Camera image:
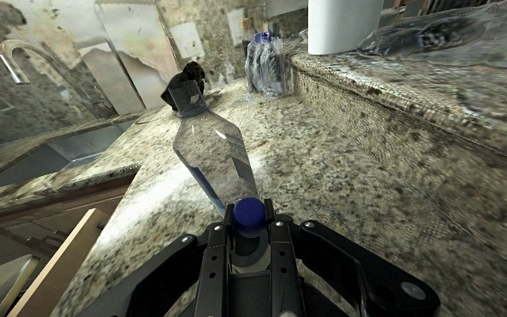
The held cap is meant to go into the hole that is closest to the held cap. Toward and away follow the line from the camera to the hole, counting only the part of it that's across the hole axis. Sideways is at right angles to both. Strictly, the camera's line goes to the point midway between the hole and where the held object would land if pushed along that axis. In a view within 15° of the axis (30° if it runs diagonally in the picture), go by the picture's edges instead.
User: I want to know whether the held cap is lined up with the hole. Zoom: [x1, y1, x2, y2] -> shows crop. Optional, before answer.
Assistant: [220, 190, 320, 290]
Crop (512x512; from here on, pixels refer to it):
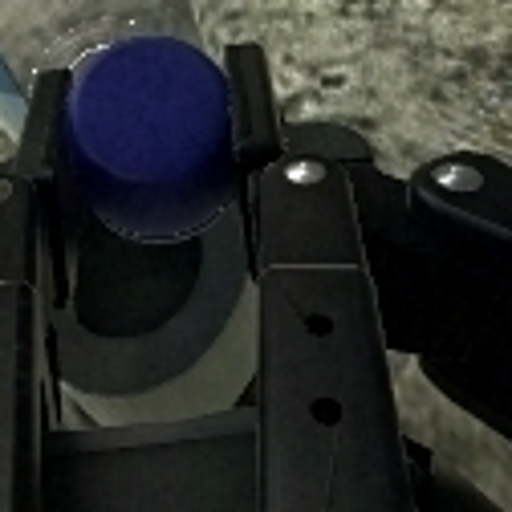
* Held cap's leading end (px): (160,158)
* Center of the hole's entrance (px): (128,253)
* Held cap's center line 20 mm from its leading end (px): (155,108)
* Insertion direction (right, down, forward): [0.21, 0.74, 0.63]
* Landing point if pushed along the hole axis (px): (197,242)
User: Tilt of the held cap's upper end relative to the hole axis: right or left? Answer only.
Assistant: Right
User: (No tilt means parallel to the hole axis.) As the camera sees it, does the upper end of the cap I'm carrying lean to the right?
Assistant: Yes
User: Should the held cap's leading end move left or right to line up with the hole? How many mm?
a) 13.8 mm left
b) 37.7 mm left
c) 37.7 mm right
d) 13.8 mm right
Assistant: a
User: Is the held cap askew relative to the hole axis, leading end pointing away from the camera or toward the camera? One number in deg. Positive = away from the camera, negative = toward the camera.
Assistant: +9
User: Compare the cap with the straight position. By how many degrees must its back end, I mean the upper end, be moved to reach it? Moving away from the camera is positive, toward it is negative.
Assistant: +9°
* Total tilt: 11°
